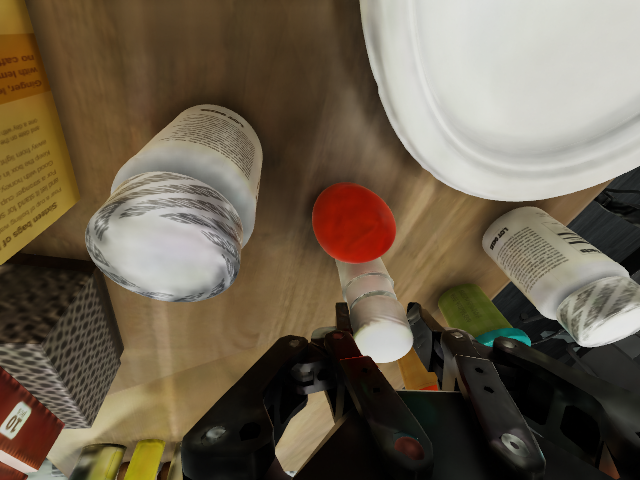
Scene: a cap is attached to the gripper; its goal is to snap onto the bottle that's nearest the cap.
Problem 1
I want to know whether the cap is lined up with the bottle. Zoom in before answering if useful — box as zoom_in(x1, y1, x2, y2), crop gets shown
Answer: zoom_in(330, 280, 440, 390)
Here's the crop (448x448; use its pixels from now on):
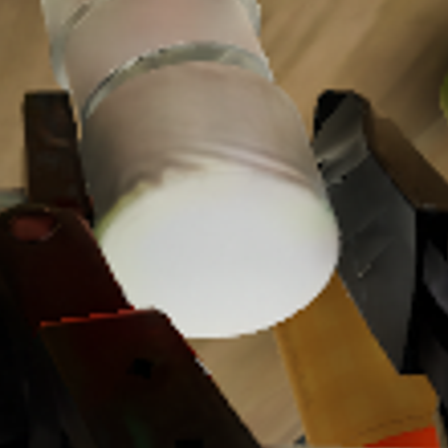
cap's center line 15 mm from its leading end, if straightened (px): (220, 243)
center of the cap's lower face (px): (189, 149)
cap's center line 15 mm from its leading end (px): (209, 232)
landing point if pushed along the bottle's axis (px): (179, 115)
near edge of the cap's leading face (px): (164, 65)
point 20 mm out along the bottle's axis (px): (217, 230)
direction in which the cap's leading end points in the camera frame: [0.01, -0.49, 0.87]
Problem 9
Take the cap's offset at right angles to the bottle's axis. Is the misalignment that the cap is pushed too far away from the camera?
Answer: Yes
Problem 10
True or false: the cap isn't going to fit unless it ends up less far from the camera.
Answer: True
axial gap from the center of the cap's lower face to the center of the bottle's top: 6 mm
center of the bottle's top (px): (177, 109)
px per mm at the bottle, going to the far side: 4.0
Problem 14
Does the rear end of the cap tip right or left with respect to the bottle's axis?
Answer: left
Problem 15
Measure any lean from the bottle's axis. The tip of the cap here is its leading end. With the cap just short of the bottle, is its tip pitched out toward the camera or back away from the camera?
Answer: Back away from the camera
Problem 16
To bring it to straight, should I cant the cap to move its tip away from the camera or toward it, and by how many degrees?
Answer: Tip toward the camera, 11°
